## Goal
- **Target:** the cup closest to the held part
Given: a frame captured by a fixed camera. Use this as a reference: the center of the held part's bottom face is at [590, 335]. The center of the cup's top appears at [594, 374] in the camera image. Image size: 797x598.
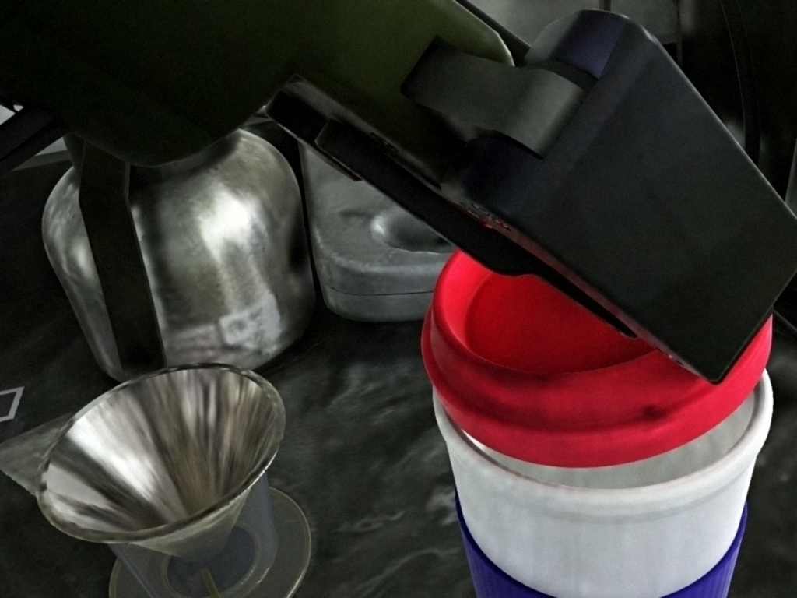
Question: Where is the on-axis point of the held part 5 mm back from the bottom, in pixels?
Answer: [587, 322]
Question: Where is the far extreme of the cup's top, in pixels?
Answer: [593, 283]
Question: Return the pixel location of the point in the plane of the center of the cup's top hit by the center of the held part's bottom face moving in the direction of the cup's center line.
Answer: [590, 360]
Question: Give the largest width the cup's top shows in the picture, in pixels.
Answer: 340
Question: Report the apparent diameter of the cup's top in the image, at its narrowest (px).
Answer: 214
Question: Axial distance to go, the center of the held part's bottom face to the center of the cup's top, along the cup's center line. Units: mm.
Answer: 8.7 mm
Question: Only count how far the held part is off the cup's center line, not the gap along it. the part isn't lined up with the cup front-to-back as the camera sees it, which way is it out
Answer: back, away from the camera
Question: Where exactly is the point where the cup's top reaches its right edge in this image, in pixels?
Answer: [771, 377]
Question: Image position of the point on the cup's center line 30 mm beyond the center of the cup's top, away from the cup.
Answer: [594, 282]
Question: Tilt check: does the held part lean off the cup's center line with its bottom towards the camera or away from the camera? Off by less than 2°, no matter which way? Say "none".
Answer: Away
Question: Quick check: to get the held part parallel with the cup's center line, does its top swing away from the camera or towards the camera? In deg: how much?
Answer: 6° away
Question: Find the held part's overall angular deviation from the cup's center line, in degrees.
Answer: 11
